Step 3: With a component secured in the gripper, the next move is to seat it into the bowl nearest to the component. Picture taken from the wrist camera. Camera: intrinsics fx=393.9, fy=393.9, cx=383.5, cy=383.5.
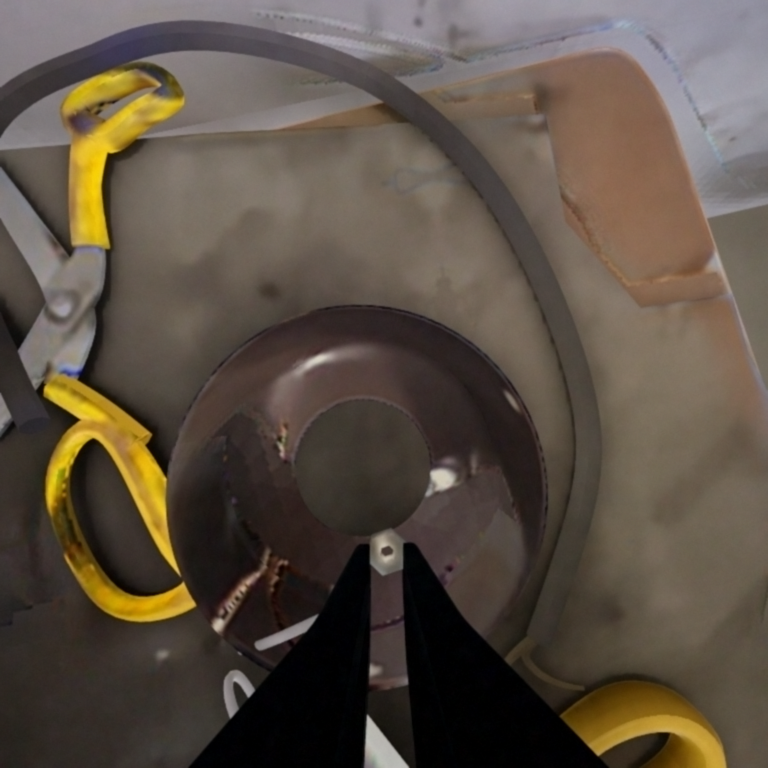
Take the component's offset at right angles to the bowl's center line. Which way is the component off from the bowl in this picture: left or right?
right

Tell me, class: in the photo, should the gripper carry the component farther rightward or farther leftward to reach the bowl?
It should carry it farther leftward.

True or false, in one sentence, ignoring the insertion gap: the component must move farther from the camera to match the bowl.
False, it must not move farther from the camera.

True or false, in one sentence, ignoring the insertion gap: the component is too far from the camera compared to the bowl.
True, it is too far from the camera.
